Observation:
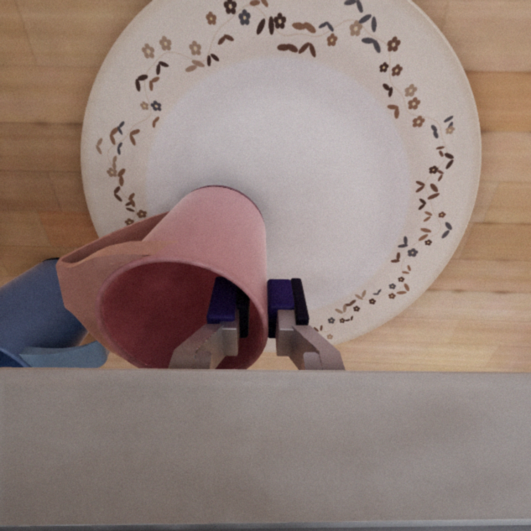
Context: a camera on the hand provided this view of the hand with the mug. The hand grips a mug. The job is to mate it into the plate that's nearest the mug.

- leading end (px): (220, 229)
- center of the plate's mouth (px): (276, 220)
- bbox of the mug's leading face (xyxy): [174, 185, 264, 267]
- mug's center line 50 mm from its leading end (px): (205, 267)
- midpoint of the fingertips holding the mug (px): (258, 293)
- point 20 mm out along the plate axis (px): (275, 232)
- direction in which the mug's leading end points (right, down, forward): [0.02, -0.55, 0.83]
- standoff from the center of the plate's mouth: 3.7 mm
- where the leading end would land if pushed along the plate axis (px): (220, 227)
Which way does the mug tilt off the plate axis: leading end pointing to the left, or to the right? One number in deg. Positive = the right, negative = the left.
-1.3
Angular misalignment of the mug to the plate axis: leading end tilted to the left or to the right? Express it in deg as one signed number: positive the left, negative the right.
+1.3
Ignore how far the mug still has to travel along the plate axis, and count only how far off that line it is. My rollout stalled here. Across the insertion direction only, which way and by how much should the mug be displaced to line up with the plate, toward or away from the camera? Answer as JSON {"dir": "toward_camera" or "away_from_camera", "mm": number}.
{"dir": "toward_camera", "mm": 16.5}
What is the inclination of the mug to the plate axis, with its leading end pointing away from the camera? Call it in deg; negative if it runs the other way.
-1.6
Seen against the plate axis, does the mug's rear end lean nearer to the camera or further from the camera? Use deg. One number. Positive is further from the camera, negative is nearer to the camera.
+1.6
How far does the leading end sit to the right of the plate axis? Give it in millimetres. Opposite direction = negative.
-37.3
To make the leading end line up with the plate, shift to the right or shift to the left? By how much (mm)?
right, 37.3 mm
